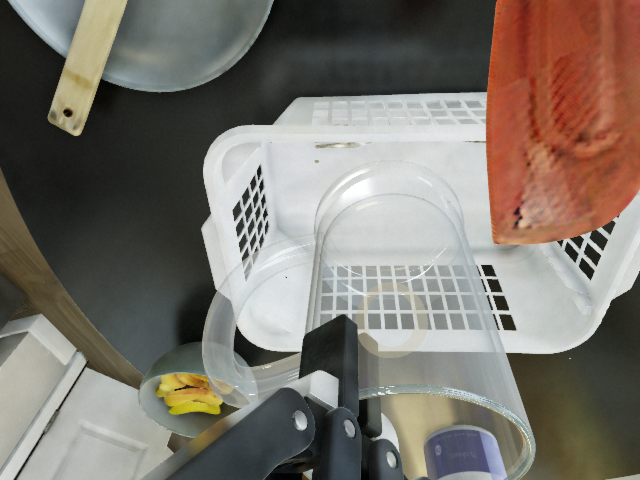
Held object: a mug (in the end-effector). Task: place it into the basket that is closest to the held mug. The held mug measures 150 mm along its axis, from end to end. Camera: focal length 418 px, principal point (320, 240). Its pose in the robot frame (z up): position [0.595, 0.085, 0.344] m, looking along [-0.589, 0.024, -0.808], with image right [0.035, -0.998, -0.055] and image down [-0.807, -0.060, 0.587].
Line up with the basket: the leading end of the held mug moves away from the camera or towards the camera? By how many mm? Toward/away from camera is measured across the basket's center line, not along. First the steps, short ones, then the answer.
Leading end at (386, 224), basket at (421, 261)
Gap along the axis ≈ 2.5 mm
Pushed straight in, it lands at (386, 222)
Its miss has a component of 44.4 px towards the camera
Scale that way ≈ 1.19 px/mm
Offset = 44.4 / 1.19 = 37.3 mm
So: away, 37.3 mm
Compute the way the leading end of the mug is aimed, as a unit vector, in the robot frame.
[0.02, -0.02, -1.00]
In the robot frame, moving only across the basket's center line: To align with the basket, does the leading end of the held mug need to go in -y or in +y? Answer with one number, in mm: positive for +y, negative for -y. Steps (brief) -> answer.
Move right ≈ 17.9 mm, along [0.29, -0.96, 0.00]
Move away from the camera ≈ 37.4 mm, along [-0.96, -0.29, 0.00]
y: 17.9 × -0.96 + 37.4 × -0.29 = -28.0 mm
So: -28.0
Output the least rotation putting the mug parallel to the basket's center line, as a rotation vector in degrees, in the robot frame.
[1, 1, 0]
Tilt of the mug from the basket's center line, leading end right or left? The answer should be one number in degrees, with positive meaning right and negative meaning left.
1
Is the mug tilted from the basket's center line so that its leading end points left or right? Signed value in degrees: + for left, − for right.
-1
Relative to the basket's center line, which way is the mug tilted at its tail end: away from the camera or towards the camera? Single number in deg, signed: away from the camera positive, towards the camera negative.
1
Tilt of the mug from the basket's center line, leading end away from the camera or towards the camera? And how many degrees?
towards, 1 deg
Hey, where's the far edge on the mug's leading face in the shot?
(397, 276)
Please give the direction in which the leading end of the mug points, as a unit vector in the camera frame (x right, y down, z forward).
[0.07, -0.60, 0.80]
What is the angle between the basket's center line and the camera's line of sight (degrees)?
40 deg
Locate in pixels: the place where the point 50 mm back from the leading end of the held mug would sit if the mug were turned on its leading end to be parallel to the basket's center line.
(393, 274)
